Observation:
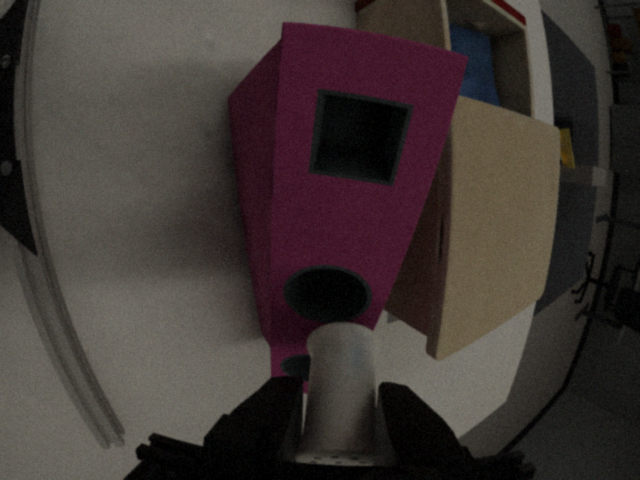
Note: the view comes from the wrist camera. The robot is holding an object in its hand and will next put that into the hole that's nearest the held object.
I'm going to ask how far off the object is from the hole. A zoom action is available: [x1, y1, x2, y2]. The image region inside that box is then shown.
[210, 180, 510, 480]
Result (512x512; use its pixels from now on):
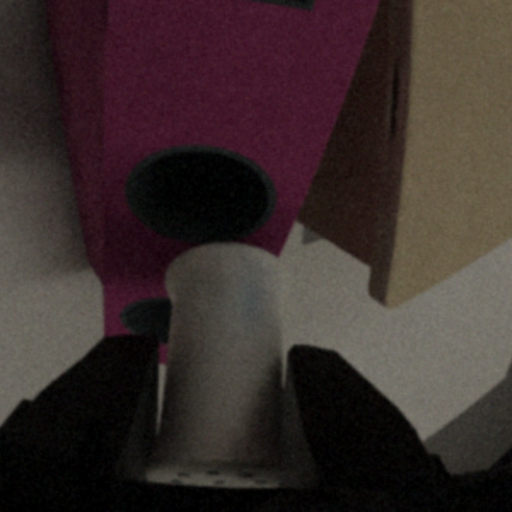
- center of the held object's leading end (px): [227, 279]
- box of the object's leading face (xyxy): [166, 240, 290, 312]
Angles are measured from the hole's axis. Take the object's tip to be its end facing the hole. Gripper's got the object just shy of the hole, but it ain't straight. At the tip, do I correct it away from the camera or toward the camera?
Toward
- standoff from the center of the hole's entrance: 9.3 mm
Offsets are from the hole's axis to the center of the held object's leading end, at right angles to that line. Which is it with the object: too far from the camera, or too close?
Too far from the camera, 18.2 mm.
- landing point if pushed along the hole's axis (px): [229, 248]
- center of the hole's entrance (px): [200, 199]
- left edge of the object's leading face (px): [165, 276]
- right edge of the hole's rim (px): [268, 203]
